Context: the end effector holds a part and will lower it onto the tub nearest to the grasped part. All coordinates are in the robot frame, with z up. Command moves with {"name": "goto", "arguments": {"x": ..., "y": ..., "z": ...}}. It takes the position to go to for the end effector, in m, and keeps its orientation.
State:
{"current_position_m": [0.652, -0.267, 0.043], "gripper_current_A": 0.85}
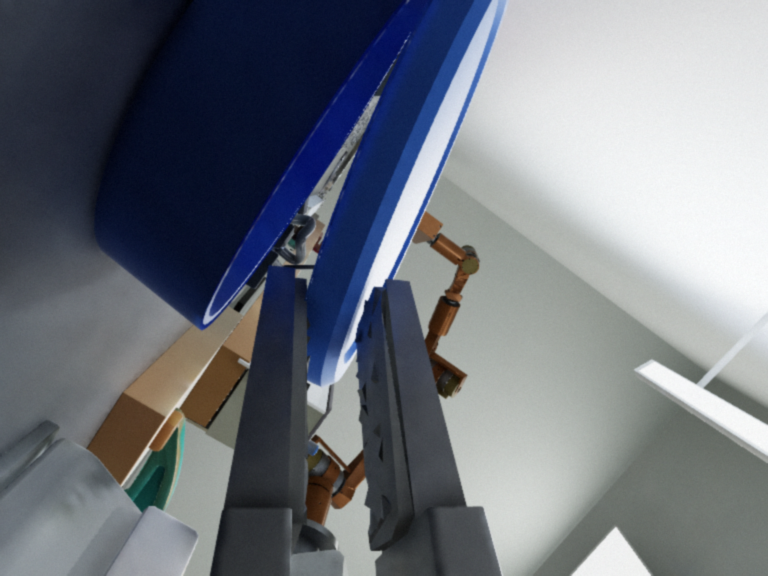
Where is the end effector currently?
[0.652, -0.267, 0.043]
